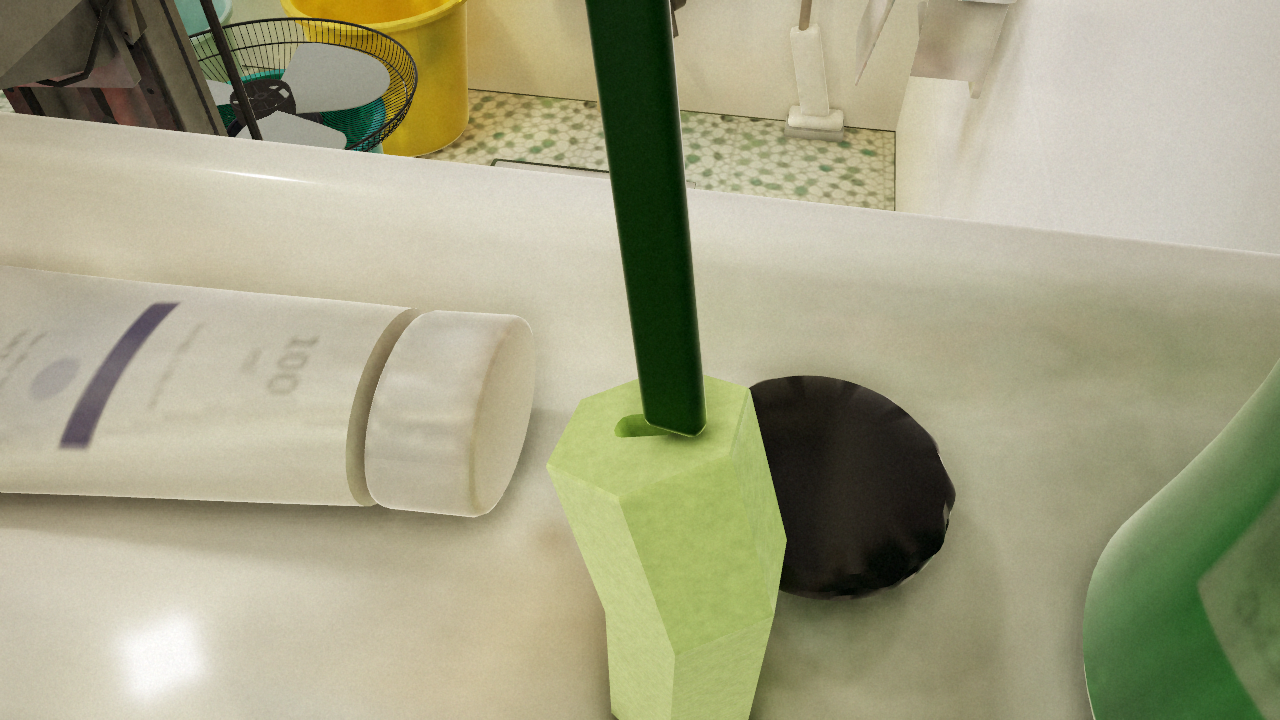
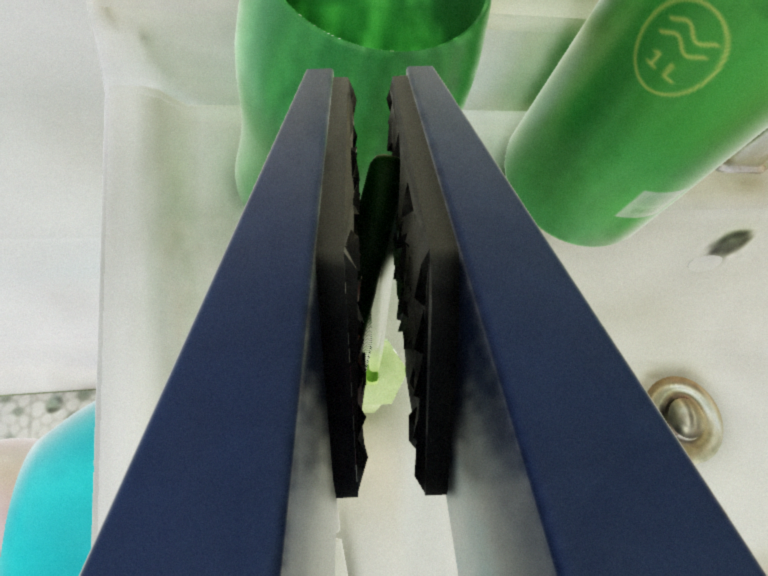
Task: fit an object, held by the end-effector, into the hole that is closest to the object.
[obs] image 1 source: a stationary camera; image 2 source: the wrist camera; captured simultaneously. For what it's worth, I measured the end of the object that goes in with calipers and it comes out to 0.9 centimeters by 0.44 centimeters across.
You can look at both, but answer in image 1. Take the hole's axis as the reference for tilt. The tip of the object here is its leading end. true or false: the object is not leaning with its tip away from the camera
false
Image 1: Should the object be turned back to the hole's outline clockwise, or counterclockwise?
counterclockwise
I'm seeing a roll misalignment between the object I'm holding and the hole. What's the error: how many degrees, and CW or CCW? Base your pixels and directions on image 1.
16.7° CW
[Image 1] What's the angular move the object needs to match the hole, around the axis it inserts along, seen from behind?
16.7 degrees counterclockwise
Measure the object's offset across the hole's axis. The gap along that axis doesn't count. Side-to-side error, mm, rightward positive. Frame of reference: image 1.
4 mm
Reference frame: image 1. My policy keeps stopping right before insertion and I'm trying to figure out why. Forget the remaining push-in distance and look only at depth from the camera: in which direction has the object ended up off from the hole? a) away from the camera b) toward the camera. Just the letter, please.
b
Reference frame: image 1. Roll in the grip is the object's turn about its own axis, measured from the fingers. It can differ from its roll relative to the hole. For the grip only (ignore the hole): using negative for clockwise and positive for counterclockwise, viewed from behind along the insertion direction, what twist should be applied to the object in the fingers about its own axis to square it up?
15.9°
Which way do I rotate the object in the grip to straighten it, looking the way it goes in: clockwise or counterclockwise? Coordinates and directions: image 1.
counterclockwise
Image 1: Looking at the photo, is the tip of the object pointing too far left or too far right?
It's pointing too far left.
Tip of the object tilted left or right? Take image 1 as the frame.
Left
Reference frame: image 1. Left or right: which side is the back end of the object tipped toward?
Right
